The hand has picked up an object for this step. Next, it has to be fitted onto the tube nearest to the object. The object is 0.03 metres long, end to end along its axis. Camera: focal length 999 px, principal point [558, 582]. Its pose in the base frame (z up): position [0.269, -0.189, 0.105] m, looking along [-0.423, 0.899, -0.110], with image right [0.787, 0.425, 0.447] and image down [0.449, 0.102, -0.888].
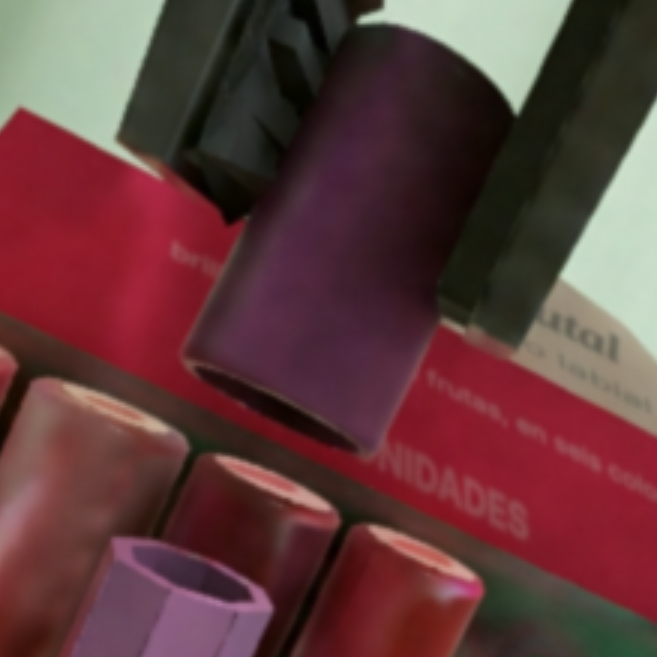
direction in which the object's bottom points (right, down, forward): [-0.41, 0.91, -0.09]
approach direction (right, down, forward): [-0.45, 0.89, 0.11]
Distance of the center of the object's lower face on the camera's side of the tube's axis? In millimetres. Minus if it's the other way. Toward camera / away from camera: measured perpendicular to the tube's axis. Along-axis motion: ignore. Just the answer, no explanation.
-6.4
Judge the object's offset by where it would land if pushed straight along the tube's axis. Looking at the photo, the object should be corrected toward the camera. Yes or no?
Yes
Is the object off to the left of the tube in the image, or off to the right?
It's off to the right.
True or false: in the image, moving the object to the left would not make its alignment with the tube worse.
True
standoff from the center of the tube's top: 13.5 mm
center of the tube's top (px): [194, 573]
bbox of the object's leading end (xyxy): [177, 357, 374, 459]
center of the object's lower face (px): [278, 411]
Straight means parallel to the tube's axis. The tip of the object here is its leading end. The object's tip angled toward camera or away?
toward
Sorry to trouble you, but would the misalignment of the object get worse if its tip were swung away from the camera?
No
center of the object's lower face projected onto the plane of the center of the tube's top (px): [210, 559]
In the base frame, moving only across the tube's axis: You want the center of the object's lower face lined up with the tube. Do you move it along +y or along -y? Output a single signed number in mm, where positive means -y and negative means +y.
5.1
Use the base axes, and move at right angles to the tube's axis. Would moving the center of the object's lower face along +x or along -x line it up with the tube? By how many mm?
3.9 mm +x
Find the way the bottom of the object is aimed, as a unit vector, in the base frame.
[0.12, -0.17, -0.98]
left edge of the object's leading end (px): [176, 359]
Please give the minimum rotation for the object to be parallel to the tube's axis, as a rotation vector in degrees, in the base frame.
[10, 7, 0]
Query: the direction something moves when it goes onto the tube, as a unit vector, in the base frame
[0.00, 0.00, -1.00]
